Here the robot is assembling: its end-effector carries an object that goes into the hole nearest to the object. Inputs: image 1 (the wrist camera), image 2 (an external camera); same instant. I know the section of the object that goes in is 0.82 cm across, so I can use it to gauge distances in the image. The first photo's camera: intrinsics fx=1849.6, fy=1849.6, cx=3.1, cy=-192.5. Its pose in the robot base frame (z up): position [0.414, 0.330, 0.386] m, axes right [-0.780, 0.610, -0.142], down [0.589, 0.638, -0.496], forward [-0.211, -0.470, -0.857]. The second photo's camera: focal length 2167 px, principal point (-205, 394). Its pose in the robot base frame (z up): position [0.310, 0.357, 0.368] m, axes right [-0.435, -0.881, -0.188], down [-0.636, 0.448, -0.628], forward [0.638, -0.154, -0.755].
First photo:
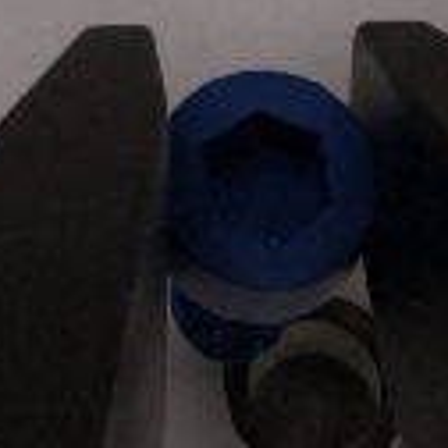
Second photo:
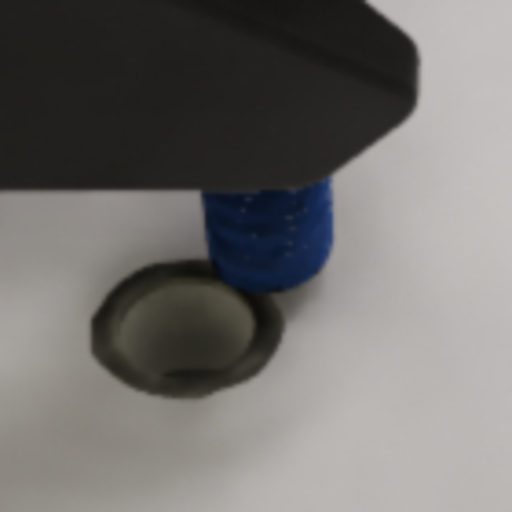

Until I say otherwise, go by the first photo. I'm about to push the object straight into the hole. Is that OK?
Not yet. Swing the object's top 6 degrees left, pivoting on its bottom. Shift the object 5.4 mm right and 5.2 mm down in the image. Then guide it straight in.
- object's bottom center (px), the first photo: (228, 302)
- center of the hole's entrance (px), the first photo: (314, 385)
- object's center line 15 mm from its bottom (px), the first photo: (247, 240)
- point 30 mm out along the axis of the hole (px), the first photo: (314, 258)
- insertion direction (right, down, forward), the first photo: [0.14, 0.50, 0.86]
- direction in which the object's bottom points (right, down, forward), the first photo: [0.03, 0.49, 0.87]
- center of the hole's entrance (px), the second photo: (185, 326)
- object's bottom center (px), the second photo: (270, 245)
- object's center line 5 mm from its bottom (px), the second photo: (266, 200)
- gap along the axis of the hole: 2.3 mm
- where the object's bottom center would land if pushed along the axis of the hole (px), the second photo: (270, 268)
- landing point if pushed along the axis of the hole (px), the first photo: (230, 311)
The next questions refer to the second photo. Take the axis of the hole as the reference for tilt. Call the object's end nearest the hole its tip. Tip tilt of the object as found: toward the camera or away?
As found, the tip is tilted 6° away from the camera.
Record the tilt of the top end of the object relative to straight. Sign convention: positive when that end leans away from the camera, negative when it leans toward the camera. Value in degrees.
-6°
